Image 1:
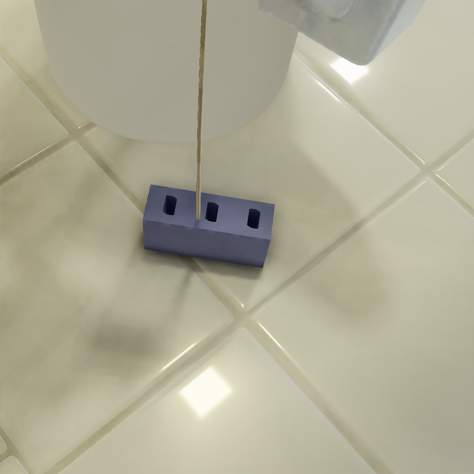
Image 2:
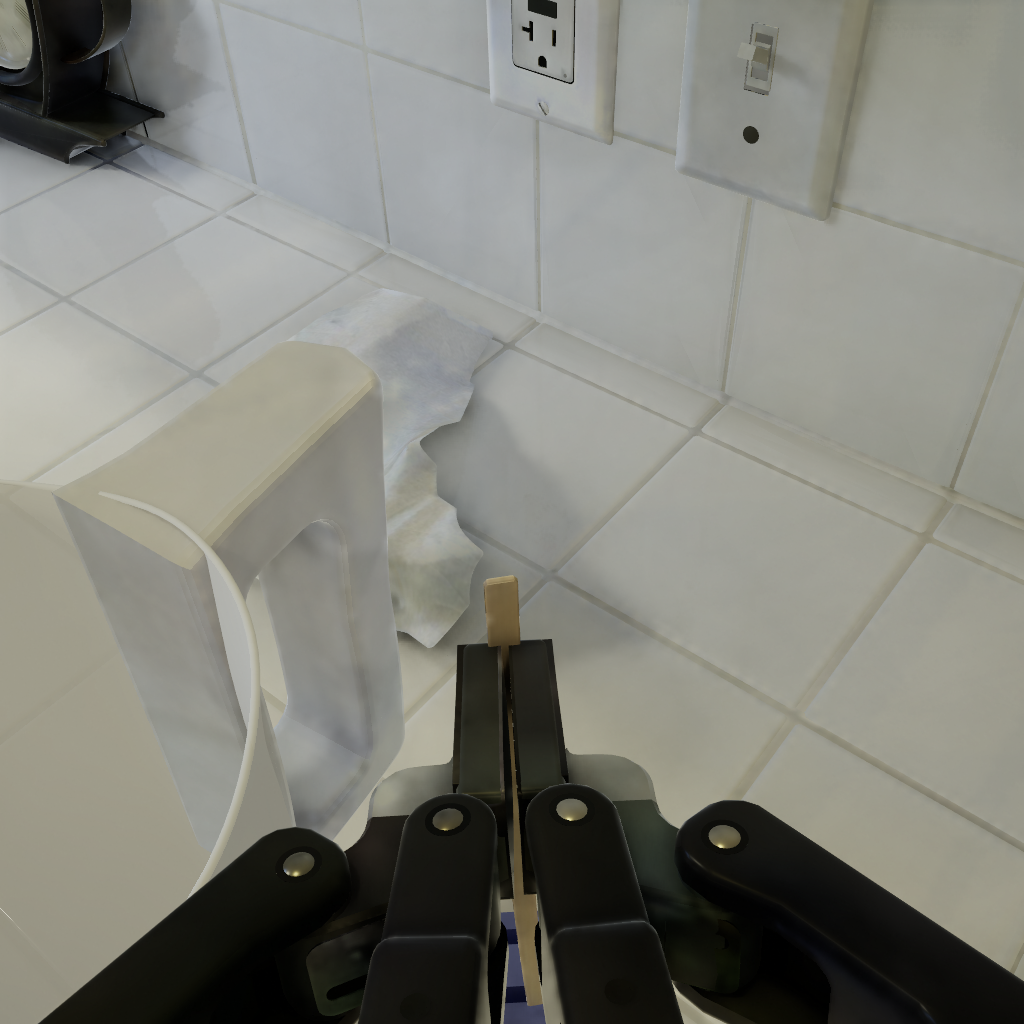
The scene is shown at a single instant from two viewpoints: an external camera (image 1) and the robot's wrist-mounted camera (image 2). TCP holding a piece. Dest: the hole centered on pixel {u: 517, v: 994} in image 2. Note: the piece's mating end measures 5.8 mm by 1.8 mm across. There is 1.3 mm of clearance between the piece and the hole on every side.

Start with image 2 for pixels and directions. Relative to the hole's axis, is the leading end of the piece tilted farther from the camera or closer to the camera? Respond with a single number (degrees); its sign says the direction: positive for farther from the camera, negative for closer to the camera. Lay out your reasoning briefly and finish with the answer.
Leading end at (536, 1002)
50 mm back along its center line: (530, 926)
If it were straight, that would be at (534, 923)
The difference has a component of 2.4 px closer to the camera
At about 4.1 px/mm, that's 2.4 / 4.1 = 0.6 mm
Its top leans asin(0.6 / 50) = 1° that way, so its leading end points farther from the camera
Answer: +1

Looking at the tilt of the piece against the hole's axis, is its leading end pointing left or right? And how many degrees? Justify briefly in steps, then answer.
Leading end at (536, 1002)
50 mm back along its center line: (530, 926)
If it were straight, that would be at (534, 923)
The difference has a component of 3.7 px left
At about 4.19 px/mm, that's 3.7 / 4.19 = 0.9 mm
Its top leans asin(0.9 / 50) = 1° that way, so its leading end points right
Answer: Right, 1 deg

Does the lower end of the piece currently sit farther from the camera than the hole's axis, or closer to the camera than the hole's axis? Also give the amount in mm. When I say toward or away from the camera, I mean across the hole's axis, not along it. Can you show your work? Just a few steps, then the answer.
Image 2: leading end at (536, 1002), hole at (517, 994)
Image 1: leading end at (198, 214), hole at (211, 211)
Let g be the gap along the axis, d the offset away from image 2's camera, and s the offset to the right in image 2
s ≈ 5.1 mm
In image 2 it looks -2.5 mm out along the axis: 0.35 g + 0.94 d - 0.02 s = -2.5
In image 1 it looks -1.4 mm out along the axis: 0.49 g - 0.05 d - 0.87 s = -1.4
Solving: g = 5.7 mm, d = -4.7 mm
Answer: Closer, 4.7 mm

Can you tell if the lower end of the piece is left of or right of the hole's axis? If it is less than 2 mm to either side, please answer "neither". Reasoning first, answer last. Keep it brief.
Leading end at (536, 1002), hole at (517, 994)
Gap along the axis ≈ 5.8 mm
Pushed straight in, it lands at (537, 1010)
Its miss has a component of 18.5 px right
Scale that way ≈ 3.61 px/mm
Offset = 18.5 / 3.61 = 5.1 mm
Answer: Right

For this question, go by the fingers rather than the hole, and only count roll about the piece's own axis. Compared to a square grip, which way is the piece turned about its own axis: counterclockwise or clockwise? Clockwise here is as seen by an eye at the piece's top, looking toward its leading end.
Counterclockwise

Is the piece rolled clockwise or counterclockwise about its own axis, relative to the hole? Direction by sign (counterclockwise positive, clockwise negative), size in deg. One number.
+6

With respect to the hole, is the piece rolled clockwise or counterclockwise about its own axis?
Counterclockwise
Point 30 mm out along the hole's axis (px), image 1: (216, 170)
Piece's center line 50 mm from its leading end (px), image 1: (202, 134)
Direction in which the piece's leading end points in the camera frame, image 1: [-0.08, 0.47, 0.88]
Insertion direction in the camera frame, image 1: [-0.08, 0.45, 0.89]
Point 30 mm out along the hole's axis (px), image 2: (514, 949)
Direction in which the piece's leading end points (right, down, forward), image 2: [0.05, 0.69, 0.72]
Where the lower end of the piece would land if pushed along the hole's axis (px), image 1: (197, 221)
